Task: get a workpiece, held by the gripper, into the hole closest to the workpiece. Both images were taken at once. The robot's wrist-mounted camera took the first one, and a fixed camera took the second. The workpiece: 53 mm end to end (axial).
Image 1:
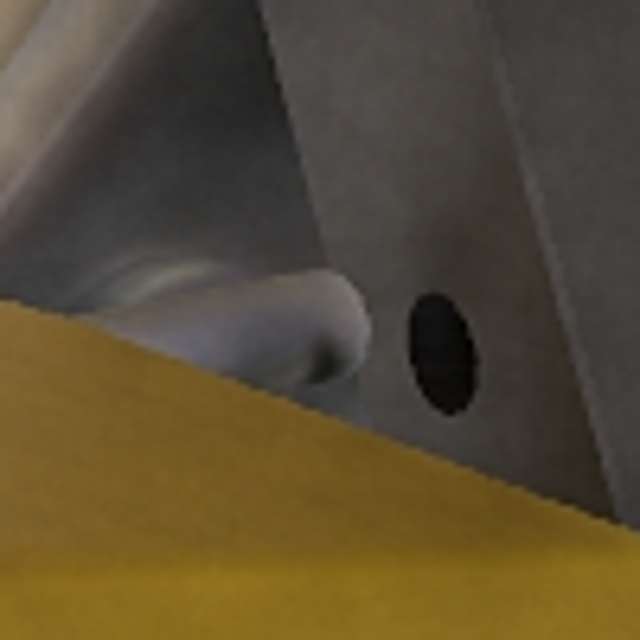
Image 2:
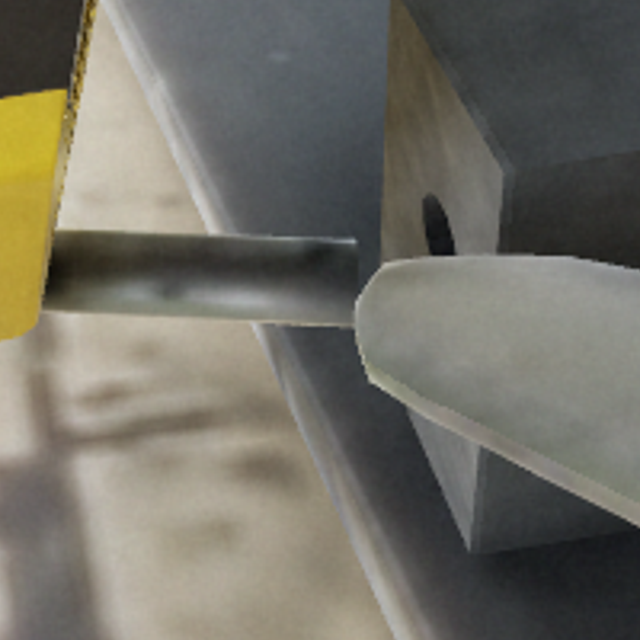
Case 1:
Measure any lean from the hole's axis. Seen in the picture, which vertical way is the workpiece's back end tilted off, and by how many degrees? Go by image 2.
Up, 12°
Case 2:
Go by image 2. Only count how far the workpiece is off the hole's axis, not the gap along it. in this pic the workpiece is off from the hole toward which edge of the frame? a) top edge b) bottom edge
b
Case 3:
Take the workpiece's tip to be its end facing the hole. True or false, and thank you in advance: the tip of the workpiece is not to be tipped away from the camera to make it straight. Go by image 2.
False
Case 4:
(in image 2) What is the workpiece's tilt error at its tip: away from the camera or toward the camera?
The tip is off by 9° toward the camera.
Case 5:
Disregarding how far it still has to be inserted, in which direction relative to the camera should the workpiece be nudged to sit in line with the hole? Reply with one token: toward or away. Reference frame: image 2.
toward
